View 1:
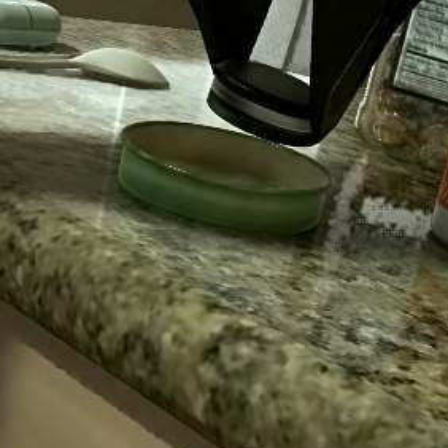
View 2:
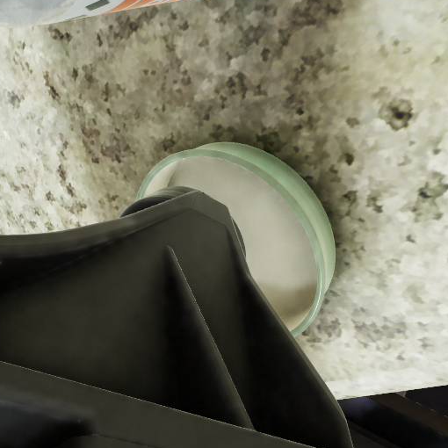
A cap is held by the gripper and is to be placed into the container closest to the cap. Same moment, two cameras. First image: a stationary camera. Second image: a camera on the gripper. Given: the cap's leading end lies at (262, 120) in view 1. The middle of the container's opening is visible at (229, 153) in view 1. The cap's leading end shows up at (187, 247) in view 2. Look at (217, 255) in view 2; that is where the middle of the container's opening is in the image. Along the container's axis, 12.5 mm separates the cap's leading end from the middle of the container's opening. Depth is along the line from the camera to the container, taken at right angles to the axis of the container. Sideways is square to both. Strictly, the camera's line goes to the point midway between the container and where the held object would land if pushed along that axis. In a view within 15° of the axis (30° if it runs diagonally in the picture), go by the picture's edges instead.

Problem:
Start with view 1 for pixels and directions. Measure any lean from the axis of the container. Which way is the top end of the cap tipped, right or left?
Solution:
It's tipped right.
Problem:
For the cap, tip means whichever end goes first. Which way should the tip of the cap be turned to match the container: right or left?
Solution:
Right
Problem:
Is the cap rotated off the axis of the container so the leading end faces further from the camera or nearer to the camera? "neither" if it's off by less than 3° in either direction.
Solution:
Further
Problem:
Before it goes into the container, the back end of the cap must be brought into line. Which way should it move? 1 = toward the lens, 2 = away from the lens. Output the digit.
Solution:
2
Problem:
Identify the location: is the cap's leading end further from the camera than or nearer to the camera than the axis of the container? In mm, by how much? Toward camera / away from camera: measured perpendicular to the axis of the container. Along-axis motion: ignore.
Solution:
4.7 mm further
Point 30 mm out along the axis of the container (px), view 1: (249, 66)
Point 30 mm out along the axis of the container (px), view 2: (163, 302)
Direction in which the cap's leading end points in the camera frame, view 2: [0.51, -0.34, 0.79]
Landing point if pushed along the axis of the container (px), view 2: (208, 230)
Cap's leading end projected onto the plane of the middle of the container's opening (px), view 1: (254, 155)
